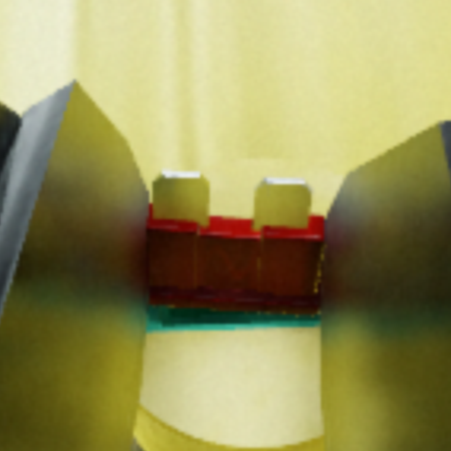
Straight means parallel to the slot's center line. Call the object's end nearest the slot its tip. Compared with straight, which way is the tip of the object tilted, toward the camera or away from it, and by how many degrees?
Toward the camera, 2°
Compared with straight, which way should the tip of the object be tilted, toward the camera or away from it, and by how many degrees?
Away from the camera, 2°
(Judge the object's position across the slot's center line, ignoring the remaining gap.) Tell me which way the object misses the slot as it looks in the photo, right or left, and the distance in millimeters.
Left, 3.2 millimeters
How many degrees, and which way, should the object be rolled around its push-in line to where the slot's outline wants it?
4° counterclockwise.
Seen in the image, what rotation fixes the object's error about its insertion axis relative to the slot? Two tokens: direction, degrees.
anticlockwise 4
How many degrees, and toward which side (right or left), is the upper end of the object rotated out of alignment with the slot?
6° to the right
